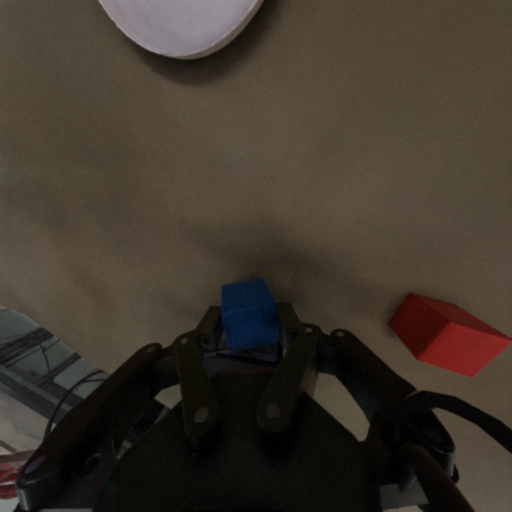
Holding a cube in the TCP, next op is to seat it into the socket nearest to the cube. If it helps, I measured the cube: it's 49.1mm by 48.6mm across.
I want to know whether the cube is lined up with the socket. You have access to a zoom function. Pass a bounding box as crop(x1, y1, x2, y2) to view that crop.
crop(180, 260, 310, 390)
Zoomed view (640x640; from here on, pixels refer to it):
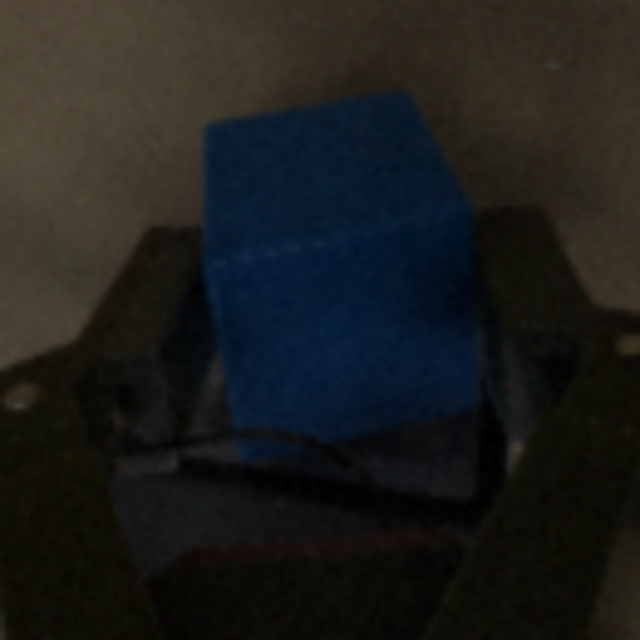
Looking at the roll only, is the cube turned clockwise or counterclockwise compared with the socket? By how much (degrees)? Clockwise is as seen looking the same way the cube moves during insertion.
23° counterclockwise
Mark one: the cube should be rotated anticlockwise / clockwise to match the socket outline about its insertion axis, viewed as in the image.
clockwise
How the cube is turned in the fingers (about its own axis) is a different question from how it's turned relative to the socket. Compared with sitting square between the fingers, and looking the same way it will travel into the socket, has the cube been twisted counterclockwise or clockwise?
counterclockwise
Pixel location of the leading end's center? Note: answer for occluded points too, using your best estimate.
[343, 345]
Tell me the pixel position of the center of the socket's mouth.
[346, 349]
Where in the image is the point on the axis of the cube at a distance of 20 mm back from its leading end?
[336, 274]
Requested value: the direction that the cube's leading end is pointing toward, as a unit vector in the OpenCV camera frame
[0.07, 0.94, 0.34]
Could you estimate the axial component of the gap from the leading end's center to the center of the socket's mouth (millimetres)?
3.4
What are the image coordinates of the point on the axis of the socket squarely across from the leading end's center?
[346, 338]
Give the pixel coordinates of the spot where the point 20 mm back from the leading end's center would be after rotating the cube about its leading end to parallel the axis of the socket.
[338, 272]
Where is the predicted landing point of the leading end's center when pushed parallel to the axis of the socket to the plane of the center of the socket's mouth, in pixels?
[344, 357]
